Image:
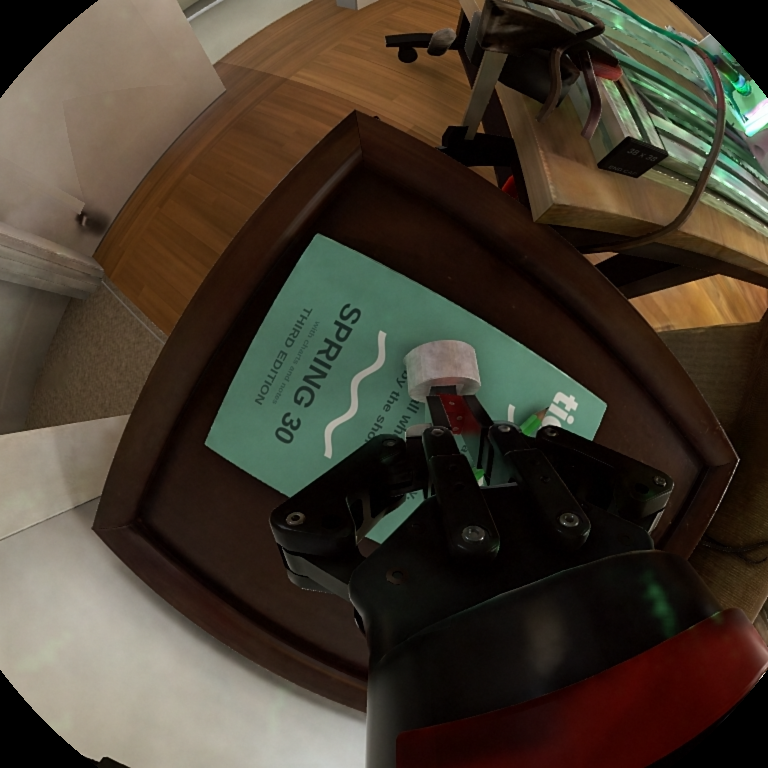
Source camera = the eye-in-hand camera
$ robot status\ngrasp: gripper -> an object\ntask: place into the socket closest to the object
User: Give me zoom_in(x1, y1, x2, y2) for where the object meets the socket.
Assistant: zoom_in(400, 350, 500, 450)
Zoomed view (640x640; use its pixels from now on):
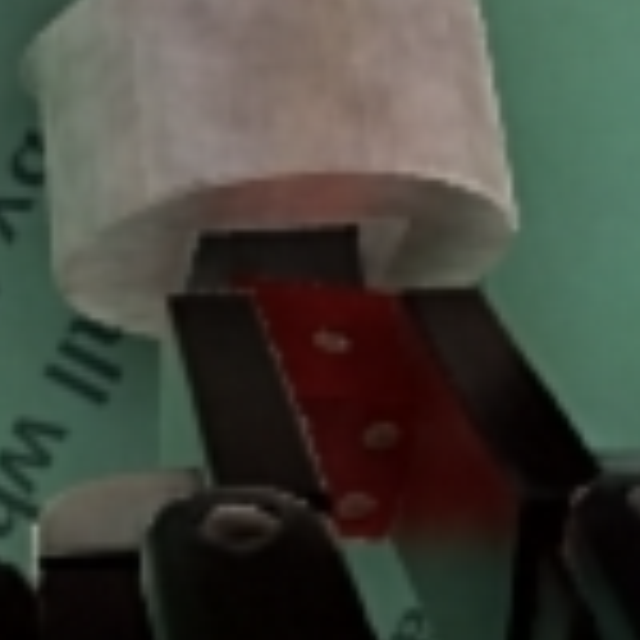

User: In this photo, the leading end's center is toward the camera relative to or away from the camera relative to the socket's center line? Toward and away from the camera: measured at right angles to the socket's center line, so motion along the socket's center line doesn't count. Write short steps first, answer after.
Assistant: Leading end at (295, 351), socket at (287, 264)
Gap along the axis ≈ 4.3 mm
Pushed straight in, it lands at (289, 302)
Its miss has a component of 37.8 px away from the camera
Scale that way ≈ 4.19 px/mm
Offset = 37.8 / 4.19 = 9.0 mm
Final answer: away

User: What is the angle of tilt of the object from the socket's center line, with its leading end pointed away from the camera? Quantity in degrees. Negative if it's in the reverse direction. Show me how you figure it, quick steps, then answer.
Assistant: If it were straight, the object would be seen about 72° from end-on
It's seen about 41° from end-on
Its tail end leans 72 - 41 = 31° toward the camera, so its leading end points away from the camera
Final answer: 31

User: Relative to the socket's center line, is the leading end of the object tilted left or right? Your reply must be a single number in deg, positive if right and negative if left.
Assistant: -5

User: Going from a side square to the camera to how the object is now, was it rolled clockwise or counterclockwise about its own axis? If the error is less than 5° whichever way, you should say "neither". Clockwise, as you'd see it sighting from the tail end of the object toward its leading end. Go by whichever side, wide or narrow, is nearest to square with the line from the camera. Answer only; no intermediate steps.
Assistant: clockwise

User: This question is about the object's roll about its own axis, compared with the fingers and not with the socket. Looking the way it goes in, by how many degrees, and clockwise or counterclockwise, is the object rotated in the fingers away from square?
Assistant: It's rotated 10° clockwise away from square.

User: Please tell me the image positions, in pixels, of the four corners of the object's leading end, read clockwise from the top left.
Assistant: (230, 272), (403, 290), (355, 425), (190, 409)

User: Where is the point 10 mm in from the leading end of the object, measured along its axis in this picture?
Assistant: (314, 431)

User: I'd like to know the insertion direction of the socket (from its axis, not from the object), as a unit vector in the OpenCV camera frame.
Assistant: [-0.04, -0.92, 0.39]

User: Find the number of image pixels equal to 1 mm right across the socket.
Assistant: 12.5

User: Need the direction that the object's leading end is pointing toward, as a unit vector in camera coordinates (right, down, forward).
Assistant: [-0.01, -0.59, 0.81]

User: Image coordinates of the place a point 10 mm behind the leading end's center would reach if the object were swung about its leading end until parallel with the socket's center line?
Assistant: (308, 466)

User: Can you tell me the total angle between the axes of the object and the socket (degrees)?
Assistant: 31°
